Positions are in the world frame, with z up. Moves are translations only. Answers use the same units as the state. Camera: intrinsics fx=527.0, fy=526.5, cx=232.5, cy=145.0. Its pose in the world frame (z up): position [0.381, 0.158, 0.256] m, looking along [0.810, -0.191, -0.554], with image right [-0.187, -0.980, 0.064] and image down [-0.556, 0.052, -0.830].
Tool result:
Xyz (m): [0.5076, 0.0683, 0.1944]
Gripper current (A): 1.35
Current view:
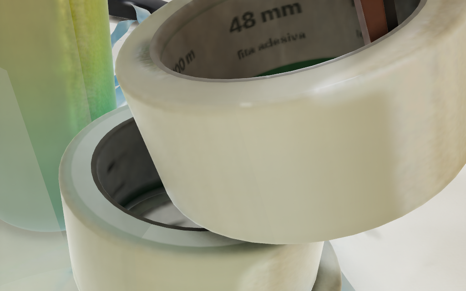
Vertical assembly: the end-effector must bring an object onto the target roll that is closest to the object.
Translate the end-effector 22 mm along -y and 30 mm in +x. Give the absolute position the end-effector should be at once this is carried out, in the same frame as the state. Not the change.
[0.5376, 0.0463, 0.1944]

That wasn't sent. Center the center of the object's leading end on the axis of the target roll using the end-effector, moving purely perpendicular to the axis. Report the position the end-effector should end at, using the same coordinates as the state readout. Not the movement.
[0.5241, 0.1038, 0.1944]
